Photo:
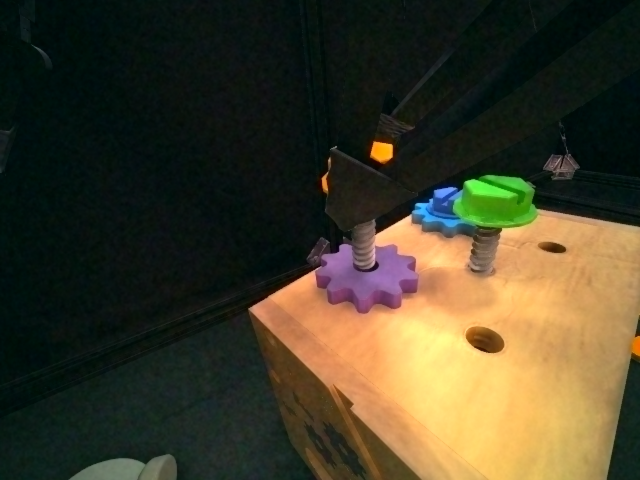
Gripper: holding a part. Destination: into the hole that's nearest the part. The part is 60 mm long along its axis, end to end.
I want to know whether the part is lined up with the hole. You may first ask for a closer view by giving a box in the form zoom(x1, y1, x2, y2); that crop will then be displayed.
zoom(320, 200, 420, 300)
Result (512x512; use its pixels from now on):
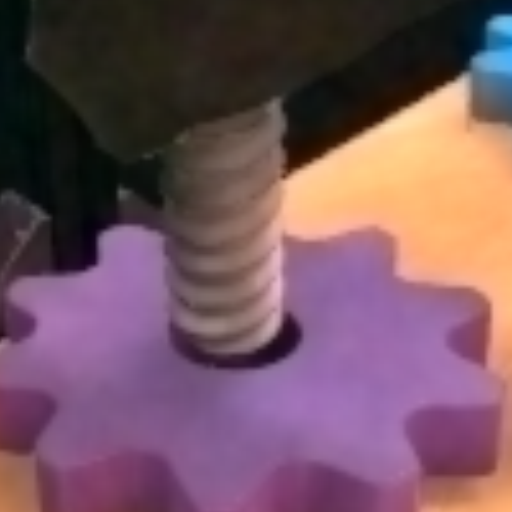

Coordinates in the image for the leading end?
[230, 318]

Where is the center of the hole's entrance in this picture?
[234, 332]

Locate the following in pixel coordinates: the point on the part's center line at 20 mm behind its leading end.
[226, 163]

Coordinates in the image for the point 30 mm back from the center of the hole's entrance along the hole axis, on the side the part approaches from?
[227, 62]

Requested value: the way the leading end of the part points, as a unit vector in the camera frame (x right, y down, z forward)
[0.12, 0.77, 0.62]

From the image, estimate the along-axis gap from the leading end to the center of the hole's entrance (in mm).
1.8 mm

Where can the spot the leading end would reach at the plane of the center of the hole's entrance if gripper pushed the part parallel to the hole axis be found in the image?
[230, 333]

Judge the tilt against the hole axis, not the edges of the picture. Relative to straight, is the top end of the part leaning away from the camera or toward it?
It leans 11 degrees toward the camera.

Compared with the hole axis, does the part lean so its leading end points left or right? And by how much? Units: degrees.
0 deg

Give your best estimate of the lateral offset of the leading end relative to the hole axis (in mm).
0.5 mm
